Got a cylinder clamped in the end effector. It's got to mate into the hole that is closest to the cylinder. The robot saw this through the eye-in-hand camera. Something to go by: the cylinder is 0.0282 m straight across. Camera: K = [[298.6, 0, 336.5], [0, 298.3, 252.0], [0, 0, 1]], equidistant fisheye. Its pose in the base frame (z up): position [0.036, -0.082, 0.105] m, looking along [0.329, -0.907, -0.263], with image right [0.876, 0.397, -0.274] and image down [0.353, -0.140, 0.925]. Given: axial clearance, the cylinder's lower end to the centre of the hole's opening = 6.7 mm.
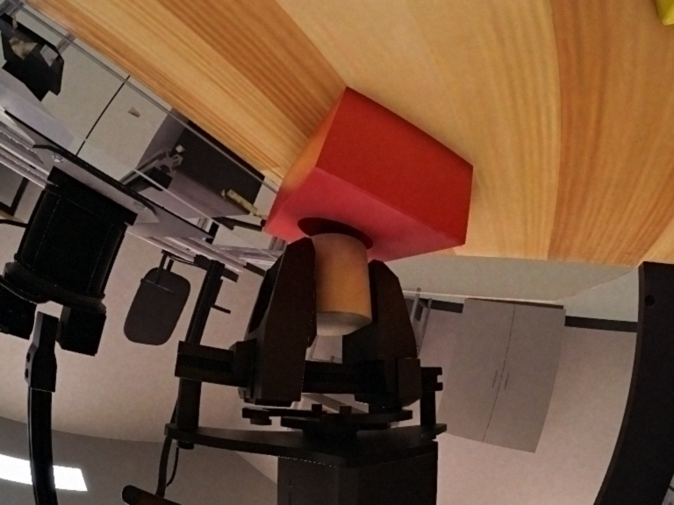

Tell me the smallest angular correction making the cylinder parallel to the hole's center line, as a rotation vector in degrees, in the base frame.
[21, -9, 0]
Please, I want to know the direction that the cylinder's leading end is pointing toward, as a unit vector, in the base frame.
[-0.15, -0.36, -0.92]
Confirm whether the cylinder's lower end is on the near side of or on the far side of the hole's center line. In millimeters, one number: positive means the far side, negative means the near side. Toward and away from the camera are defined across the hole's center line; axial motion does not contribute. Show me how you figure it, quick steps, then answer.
Leading end at (330, 252), hole at (334, 235)
Gap along the axis ≈ 6.7 mm
Pushed straight in, it lands at (335, 237)
Its miss has a component of 1.7 px to the far side
Scale that way ≈ 0.79 px/mm
Offset = 1.7 / 0.79 = 2.2 mm
Final answer: 2.2
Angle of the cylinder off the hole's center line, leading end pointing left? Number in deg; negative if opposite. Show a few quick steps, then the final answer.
Leading end at (330, 252)
20 mm back along its center line: (331, 300)
If it were straight, that would be at (316, 301)
The difference has a component of 13.8 px right
At about 2.71 px/mm, that's 13.8 / 2.71 = 5.1 mm
Its back end leans asin(5.1 / 20) = 15° that way, so its leading end points left
Final answer: 15
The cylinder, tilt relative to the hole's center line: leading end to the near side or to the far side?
far side
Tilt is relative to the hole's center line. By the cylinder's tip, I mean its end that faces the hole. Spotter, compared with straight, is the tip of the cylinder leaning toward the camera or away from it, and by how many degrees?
Away from the camera, 18°
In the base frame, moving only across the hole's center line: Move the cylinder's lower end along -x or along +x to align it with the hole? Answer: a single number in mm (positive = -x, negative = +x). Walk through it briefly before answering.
Move right ≈ -0.5 mm, along [0.95, 0.32, 0.00]
Move to the far side ≈ -2.1 mm, along [0.32, -0.95, 0.00]
x: -0.5 × 0.95 + -2.1 × 0.32 = -1.1 mm
Final answer: 1.1
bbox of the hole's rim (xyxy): [297, 217, 373, 250]
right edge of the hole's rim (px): (372, 246)
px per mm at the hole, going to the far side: 0.8
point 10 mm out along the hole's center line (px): (327, 259)
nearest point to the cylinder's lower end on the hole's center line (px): (330, 251)
